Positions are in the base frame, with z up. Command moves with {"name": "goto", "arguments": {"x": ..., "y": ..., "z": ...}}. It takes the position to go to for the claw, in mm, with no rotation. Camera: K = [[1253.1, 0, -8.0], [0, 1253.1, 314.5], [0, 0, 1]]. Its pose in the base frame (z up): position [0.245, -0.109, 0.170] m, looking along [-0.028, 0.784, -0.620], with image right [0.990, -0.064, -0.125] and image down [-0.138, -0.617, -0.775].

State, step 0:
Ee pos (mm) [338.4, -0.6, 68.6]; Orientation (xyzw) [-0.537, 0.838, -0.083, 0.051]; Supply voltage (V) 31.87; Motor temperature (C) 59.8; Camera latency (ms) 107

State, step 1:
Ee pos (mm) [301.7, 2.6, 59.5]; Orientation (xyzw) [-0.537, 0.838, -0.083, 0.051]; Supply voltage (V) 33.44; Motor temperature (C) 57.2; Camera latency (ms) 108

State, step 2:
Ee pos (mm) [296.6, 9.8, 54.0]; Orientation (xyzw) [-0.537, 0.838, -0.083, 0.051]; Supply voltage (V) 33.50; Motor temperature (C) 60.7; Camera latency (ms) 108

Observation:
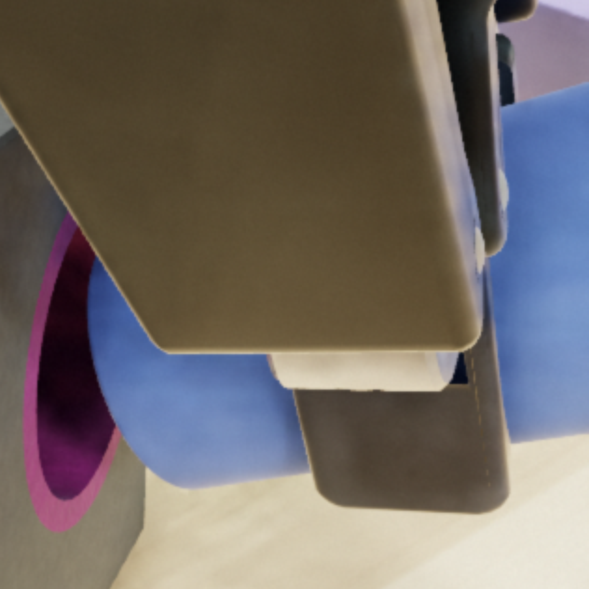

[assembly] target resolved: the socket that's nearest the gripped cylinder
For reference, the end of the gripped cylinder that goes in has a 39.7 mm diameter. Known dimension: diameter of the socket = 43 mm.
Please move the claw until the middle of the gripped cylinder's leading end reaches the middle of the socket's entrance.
{"name": "goto", "arguments": {"x": 286.4, "y": 10.0, "z": 56.2}}
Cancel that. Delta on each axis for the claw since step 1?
[-5.1, 7.2, -5.5]
